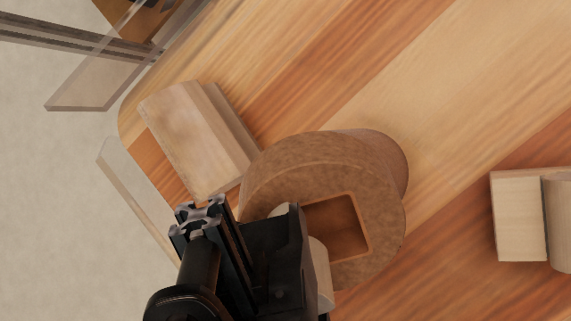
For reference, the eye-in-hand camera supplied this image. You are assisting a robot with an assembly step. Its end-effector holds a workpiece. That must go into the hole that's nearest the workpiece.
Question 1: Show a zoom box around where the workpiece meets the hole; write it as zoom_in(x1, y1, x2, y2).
zoom_in(70, 31, 360, 321)
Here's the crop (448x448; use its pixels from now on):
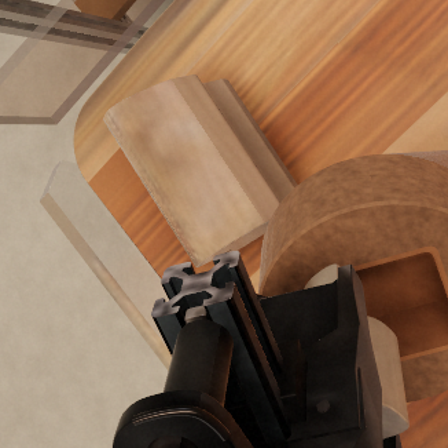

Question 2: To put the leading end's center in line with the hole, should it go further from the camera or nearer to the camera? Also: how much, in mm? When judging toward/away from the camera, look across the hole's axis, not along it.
Nearer, 1 mm

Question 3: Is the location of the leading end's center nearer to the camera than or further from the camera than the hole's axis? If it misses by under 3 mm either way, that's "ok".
ok

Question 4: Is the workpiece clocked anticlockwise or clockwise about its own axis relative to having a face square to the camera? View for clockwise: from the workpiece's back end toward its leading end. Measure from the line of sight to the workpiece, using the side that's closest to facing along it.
Anticlockwise

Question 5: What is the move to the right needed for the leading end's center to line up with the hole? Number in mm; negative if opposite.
14

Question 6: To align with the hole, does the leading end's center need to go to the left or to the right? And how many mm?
Right, 14 mm

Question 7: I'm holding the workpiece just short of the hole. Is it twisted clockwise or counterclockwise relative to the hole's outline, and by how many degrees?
Counterclockwise, 14 degrees.

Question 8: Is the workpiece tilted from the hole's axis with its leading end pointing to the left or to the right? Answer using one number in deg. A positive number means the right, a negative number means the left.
0

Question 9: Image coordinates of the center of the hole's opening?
[388, 313]

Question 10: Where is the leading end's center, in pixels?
[318, 326]

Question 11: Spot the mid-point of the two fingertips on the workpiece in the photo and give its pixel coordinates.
[321, 353]

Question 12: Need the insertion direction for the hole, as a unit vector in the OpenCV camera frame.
[-0.03, -0.53, 0.85]

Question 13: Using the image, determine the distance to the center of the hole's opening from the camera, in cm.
16.6 cm

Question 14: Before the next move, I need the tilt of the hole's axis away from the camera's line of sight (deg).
40°

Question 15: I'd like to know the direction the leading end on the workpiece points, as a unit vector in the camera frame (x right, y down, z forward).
[-0.02, -0.51, 0.86]

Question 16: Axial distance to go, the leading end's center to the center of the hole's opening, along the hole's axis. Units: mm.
2 mm

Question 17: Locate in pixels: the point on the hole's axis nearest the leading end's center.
[389, 318]

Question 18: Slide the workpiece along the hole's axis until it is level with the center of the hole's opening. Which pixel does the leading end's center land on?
[318, 320]
